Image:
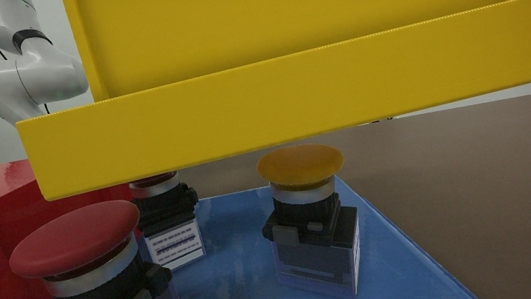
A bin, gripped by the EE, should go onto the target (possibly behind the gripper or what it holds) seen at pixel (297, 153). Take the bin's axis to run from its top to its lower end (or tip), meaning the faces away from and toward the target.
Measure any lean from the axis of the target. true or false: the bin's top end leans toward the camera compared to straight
false
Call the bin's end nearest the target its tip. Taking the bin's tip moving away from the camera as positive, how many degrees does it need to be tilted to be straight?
8.6°
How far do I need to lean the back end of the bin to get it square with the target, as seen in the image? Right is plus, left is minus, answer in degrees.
4.6°
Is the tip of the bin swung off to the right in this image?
Yes.
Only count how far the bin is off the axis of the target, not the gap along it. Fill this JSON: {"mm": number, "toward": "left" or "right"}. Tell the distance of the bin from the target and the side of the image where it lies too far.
{"mm": 2.5, "toward": "left"}
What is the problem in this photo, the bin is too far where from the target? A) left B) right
A
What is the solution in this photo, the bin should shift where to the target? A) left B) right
B
